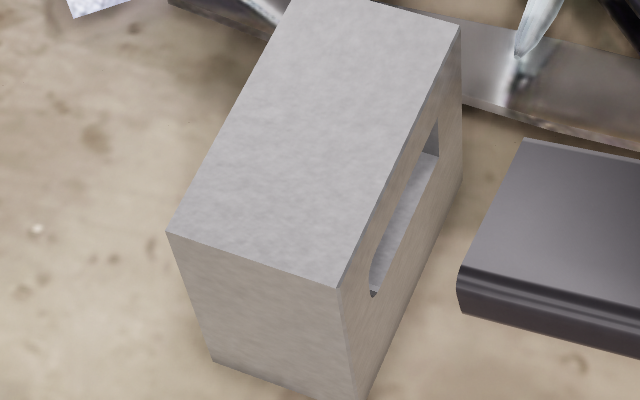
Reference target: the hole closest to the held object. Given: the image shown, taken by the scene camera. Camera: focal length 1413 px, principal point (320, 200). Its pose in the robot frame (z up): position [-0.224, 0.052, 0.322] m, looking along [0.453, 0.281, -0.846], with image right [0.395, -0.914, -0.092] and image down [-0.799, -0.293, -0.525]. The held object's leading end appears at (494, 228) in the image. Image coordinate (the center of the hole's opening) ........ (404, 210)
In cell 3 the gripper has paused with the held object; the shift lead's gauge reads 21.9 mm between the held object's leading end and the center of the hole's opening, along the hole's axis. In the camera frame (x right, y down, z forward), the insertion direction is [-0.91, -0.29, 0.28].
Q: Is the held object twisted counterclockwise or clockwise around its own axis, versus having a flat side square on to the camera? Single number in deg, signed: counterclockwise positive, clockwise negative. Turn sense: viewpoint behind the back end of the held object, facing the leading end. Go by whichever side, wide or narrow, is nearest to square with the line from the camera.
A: -35
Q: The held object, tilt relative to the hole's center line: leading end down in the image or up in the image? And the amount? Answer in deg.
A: down, 4°
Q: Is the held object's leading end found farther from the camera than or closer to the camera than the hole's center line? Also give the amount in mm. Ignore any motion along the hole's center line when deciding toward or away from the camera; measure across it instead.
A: closer, 5 mm
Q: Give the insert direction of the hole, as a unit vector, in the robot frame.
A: [0.00, 1.00, 0.00]
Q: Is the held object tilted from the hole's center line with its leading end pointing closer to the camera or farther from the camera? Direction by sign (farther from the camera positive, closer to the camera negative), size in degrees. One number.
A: 10
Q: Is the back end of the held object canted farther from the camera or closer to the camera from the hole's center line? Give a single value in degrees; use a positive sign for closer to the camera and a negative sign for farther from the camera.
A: 10
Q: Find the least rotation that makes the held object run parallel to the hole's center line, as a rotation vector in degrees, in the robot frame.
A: [11, 0, 1]
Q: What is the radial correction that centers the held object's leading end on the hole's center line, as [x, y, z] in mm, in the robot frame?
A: [0.3, 0.0, -5.0]
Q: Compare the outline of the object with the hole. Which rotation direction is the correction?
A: Counterclockwise
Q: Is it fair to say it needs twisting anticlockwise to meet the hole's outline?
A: Yes
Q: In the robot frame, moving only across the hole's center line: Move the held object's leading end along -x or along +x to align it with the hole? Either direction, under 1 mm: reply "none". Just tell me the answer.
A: none
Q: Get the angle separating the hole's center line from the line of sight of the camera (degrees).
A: 77°
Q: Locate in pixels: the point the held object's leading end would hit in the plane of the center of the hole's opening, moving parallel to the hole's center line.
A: (403, 200)
